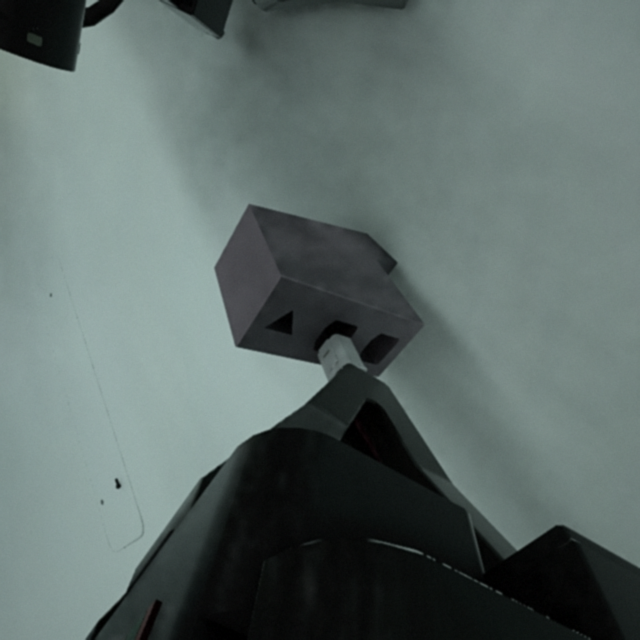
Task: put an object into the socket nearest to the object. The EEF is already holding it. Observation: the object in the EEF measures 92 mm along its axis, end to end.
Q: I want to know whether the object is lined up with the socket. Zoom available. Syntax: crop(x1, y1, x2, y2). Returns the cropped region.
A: crop(270, 290, 370, 390)
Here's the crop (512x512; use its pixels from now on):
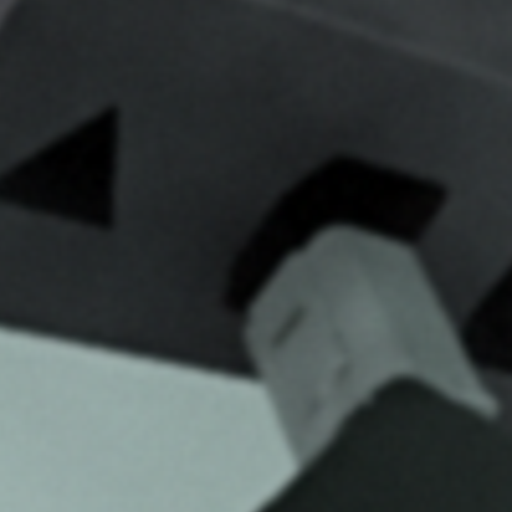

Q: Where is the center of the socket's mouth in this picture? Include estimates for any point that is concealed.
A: [330, 245]

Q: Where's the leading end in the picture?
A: [323, 294]

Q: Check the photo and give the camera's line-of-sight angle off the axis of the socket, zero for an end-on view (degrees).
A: 50

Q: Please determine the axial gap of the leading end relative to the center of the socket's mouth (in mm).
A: 2

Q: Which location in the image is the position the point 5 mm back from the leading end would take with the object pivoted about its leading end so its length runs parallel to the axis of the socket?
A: [351, 351]

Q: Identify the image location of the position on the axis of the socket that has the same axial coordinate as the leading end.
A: [342, 269]

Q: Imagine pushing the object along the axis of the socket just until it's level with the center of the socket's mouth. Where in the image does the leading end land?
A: [311, 270]

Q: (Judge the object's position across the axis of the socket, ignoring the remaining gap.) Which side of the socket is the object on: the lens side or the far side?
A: the far side

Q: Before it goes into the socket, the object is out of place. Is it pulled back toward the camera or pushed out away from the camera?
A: Pushed out

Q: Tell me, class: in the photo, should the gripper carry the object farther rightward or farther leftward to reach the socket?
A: It should carry it farther rightward.

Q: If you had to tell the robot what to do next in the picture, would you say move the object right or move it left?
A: I'd say move it right.
